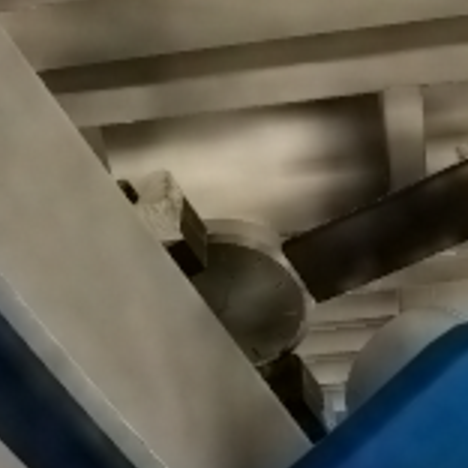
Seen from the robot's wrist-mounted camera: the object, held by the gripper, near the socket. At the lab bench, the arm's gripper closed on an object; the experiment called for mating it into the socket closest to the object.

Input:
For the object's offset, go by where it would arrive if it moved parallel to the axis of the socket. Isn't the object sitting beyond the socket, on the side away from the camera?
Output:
Yes
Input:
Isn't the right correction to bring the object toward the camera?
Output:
Yes
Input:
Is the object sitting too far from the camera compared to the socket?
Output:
Yes
